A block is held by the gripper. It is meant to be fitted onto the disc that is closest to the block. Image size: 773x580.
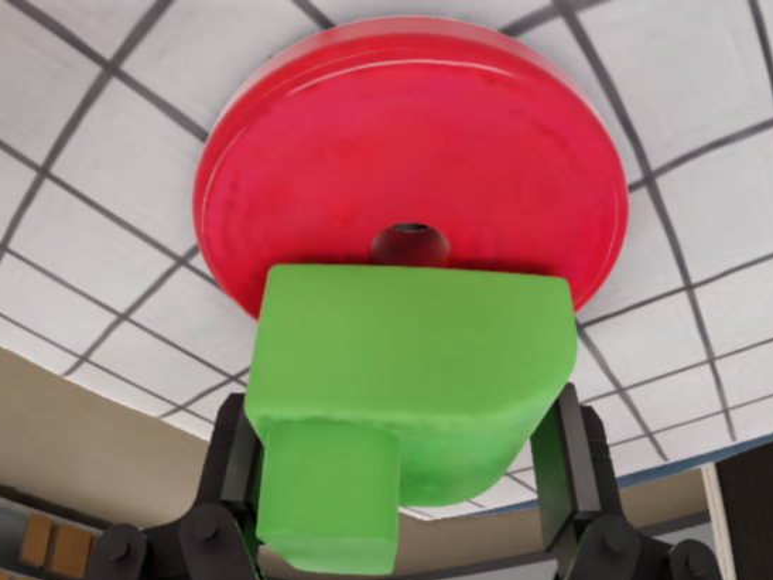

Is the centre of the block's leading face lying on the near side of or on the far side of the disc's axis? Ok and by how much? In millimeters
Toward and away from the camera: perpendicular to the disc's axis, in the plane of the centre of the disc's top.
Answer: Far side, 30.2 mm
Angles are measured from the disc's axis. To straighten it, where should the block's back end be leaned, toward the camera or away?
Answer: It should be leaned toward the camera.
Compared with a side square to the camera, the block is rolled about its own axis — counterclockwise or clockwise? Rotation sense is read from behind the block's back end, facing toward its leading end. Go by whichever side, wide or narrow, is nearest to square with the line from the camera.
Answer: Clockwise
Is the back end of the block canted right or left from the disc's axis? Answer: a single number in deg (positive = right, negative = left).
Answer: -1
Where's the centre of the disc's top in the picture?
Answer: x=409, y=254
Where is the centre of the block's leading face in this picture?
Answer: x=413, y=346
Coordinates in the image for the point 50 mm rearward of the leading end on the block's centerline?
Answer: x=409, y=540
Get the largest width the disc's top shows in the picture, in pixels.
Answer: 433 px
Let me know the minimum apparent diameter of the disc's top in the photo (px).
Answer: 319 px
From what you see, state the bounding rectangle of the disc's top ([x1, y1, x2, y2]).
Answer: [193, 51, 626, 370]
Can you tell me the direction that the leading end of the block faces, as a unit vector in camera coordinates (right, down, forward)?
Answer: [0.02, -0.91, 0.42]
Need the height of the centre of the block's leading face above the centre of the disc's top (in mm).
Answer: 3.4 mm
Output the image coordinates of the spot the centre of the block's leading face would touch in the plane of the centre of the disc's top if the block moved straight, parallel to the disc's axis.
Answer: x=413, y=335
